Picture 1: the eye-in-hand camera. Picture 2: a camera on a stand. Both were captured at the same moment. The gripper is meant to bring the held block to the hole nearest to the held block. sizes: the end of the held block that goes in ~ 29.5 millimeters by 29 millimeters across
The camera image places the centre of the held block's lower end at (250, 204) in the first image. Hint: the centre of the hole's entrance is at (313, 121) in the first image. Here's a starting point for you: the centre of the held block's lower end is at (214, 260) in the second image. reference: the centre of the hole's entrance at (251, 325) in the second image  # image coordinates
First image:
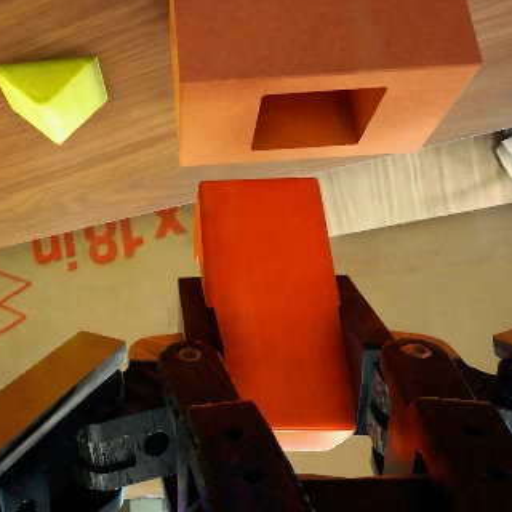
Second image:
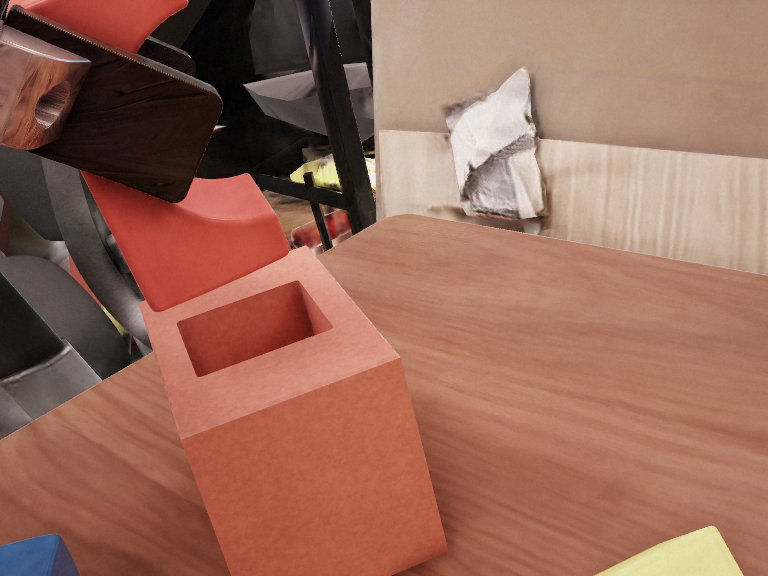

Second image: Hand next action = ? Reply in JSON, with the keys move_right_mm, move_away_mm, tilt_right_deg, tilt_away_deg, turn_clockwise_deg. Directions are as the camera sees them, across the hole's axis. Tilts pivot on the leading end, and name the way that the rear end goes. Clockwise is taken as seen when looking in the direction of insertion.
{"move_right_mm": 3.5, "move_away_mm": 21.0, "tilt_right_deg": 6, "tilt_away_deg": 1, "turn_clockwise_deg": -2}
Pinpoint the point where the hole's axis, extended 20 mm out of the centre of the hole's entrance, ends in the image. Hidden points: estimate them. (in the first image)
(323, 186)
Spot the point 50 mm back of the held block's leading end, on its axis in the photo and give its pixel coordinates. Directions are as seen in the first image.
(272, 396)
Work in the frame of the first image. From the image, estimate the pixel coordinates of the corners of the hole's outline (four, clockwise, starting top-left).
(262, 94), (388, 86), (357, 144), (249, 151)
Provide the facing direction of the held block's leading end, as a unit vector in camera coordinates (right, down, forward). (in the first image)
[-0.01, -0.89, 0.46]
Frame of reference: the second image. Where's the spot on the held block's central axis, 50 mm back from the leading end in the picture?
(107, 27)
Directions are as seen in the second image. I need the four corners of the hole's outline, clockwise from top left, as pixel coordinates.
(175, 322), (298, 279), (334, 328), (197, 378)
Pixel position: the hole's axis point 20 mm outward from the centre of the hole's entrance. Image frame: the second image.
(227, 248)
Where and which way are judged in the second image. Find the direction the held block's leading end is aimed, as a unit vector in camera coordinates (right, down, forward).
[0.31, 0.84, 0.45]
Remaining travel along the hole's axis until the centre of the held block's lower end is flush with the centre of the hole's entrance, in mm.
26.2 mm
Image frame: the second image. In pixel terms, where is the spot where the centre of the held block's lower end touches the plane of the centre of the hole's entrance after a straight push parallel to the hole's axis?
(249, 369)
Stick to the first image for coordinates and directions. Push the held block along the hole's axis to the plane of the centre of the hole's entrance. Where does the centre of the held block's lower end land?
(241, 117)
